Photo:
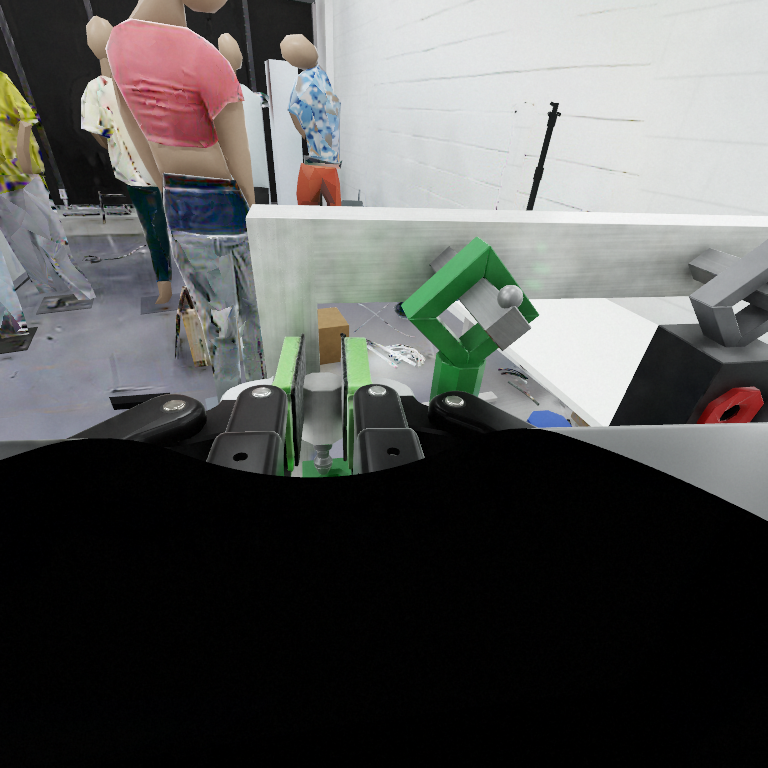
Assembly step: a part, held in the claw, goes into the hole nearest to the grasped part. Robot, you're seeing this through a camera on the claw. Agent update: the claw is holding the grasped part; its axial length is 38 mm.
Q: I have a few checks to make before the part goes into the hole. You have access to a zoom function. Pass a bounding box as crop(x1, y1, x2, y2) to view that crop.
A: crop(290, 400, 410, 520)
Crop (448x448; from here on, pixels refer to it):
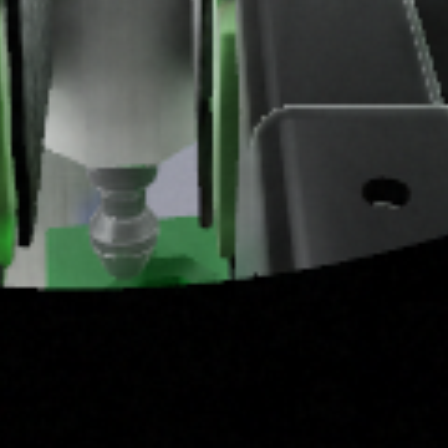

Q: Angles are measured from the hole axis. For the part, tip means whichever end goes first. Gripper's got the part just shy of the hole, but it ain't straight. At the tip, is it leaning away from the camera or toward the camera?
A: Toward

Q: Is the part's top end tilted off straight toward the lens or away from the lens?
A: Away from the lens, 11 degrees.

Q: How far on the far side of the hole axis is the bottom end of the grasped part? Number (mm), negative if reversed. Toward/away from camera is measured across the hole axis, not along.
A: 2

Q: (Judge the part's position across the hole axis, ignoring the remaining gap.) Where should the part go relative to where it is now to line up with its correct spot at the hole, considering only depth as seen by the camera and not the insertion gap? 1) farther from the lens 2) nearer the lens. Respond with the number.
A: 2

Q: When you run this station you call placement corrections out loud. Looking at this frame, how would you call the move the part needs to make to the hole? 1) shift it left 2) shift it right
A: 2

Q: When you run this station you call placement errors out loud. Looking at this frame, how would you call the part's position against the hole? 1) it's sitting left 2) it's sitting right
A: 1

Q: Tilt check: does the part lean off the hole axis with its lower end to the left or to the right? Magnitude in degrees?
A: 1° left

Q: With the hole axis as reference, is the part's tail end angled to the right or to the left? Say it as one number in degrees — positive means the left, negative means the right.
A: -1

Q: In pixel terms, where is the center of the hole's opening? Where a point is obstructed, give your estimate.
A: (166, 300)

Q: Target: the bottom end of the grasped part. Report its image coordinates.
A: (124, 270)

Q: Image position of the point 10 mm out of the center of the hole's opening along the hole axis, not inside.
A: (164, 231)

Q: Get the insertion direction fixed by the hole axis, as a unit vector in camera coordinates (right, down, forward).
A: [-0.05, 0.82, 0.56]

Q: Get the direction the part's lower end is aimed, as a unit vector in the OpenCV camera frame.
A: [-0.05, 0.92, 0.40]

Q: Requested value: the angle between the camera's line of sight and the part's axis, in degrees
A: 54

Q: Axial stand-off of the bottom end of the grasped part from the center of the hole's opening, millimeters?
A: 3 mm

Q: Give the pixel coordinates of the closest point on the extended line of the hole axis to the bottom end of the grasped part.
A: (165, 281)

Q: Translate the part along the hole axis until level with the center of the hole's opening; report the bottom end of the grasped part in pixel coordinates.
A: (125, 289)
